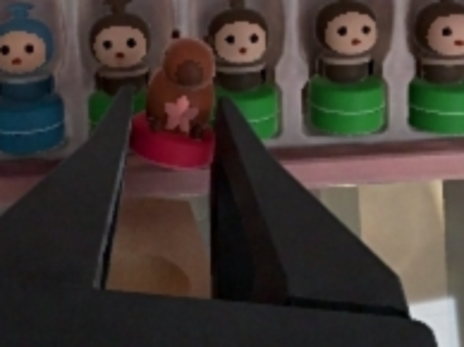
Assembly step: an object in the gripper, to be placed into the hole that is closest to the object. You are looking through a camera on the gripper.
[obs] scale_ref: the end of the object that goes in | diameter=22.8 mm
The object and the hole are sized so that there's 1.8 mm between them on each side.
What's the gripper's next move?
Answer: Swing the object's tail end 4° to the left, pivoting on its leading end. Move the object 3.0 mm to the left and 2.3 mm nearer to the camera. Then slide it straight in.
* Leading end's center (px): (169, 149)
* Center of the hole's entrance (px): (140, 280)
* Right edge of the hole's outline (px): (190, 287)
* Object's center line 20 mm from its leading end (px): (184, 75)
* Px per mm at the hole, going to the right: 3.8
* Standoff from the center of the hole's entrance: 35.8 mm
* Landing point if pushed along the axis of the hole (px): (152, 276)
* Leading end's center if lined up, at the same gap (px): (157, 151)
